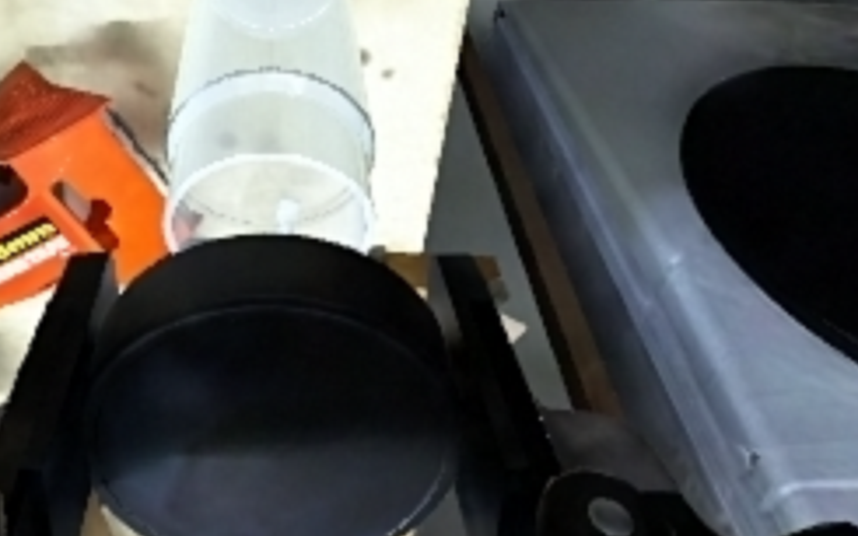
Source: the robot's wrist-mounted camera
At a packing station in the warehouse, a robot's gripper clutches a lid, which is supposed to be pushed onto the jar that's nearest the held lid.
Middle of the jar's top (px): (269, 230)
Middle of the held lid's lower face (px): (270, 374)
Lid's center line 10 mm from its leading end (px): (270, 437)
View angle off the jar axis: 49°
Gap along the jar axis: 34.6 mm
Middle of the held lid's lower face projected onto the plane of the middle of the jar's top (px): (272, 196)
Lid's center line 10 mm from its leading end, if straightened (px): (270, 446)
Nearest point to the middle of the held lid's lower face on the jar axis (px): (267, 410)
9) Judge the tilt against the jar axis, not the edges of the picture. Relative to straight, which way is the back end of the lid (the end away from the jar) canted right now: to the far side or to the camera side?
Camera side
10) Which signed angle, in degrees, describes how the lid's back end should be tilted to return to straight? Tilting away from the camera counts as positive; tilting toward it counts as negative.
+11°
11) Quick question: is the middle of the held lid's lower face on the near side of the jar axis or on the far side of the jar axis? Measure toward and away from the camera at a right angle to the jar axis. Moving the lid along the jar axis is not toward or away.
Near side
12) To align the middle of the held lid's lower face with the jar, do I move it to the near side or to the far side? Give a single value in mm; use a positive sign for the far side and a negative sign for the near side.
9.5
